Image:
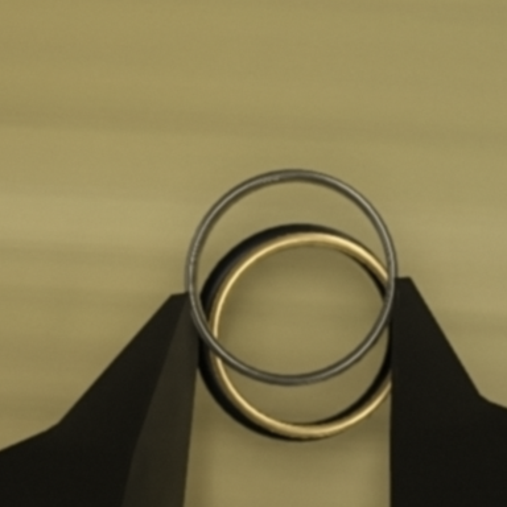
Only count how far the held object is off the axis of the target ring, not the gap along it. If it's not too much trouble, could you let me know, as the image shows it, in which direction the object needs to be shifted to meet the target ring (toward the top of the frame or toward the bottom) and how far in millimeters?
Toward the bottom of the frame, 4.4 mm

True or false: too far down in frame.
False
